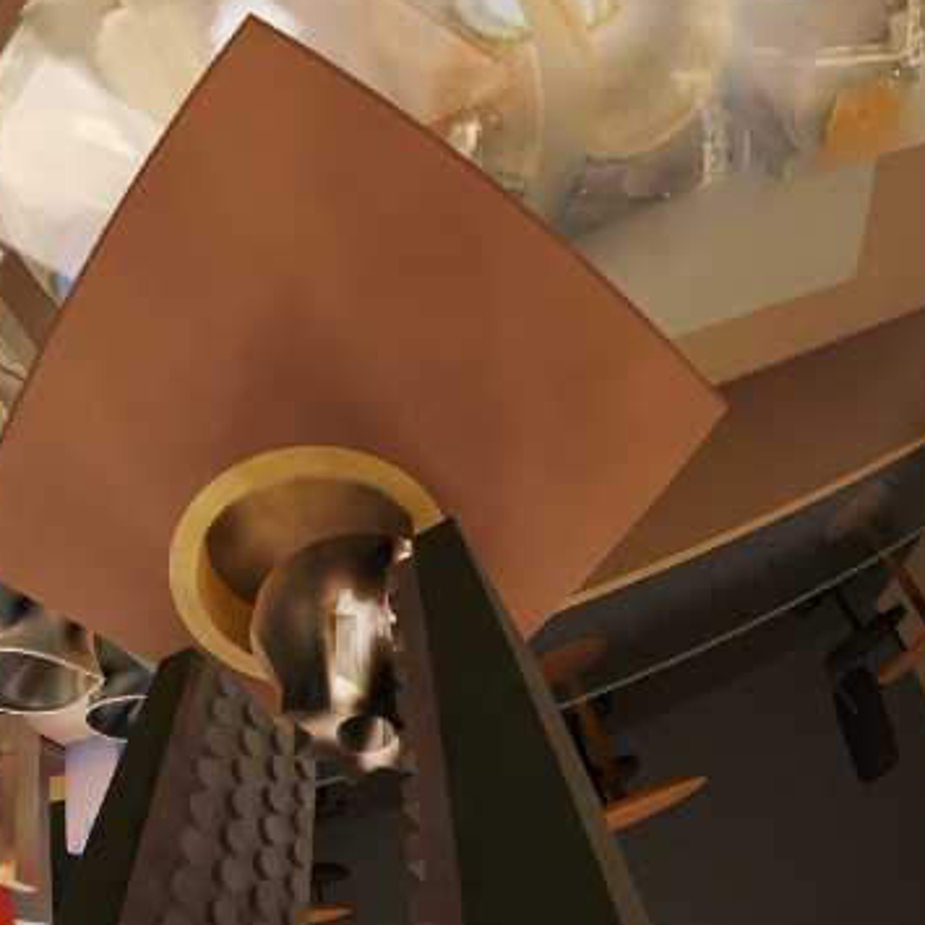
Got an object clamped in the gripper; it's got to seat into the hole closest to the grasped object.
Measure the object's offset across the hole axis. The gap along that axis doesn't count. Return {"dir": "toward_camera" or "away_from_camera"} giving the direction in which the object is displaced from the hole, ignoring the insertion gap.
{"dir": "away_from_camera"}
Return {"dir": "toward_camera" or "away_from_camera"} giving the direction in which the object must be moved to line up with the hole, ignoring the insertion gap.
{"dir": "toward_camera"}
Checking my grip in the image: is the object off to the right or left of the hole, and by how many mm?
Right, 5.4 mm
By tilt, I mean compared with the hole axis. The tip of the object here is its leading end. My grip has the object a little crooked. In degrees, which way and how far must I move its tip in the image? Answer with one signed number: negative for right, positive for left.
5°
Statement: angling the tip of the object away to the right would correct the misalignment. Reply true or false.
false
